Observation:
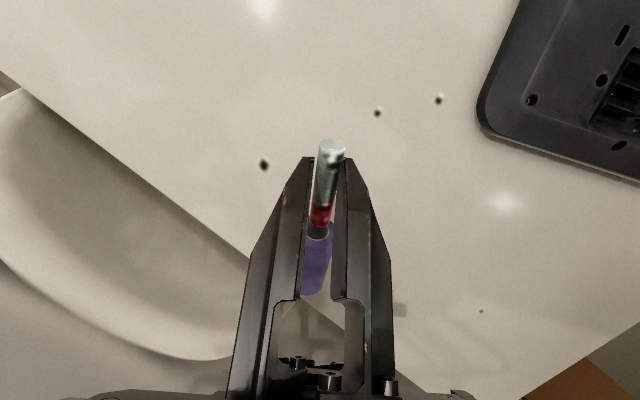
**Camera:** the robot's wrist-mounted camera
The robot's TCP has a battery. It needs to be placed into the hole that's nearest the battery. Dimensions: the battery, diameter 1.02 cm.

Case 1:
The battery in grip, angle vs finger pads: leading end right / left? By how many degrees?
Left, 2°
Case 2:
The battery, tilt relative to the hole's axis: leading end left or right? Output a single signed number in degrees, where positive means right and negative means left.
1
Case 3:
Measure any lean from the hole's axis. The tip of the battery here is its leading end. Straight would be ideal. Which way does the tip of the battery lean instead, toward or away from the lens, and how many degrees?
Away from the lens, 2°
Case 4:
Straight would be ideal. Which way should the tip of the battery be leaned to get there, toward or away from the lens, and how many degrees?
Toward the lens, 2°
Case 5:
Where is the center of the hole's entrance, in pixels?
[316, 230]
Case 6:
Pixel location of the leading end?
[319, 221]
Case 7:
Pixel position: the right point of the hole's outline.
[328, 232]
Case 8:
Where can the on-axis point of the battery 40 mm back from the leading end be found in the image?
[331, 154]
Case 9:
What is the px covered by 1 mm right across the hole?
2.0
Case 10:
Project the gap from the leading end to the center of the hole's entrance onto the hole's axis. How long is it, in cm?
0.5 cm
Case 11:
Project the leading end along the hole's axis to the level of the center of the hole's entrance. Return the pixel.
[317, 227]
